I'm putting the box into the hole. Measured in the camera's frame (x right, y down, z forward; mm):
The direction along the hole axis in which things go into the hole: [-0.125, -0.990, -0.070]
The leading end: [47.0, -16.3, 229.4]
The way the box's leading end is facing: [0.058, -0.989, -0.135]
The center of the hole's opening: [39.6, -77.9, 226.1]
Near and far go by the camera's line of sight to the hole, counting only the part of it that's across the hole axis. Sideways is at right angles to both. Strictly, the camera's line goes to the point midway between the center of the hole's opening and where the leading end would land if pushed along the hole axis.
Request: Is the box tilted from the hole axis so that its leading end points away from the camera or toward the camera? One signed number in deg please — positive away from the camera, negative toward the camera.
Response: -2

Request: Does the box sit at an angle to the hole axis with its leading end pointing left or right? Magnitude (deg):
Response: Right, 11°

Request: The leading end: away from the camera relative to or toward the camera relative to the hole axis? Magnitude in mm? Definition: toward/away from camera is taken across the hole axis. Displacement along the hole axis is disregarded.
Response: Toward, 1 mm
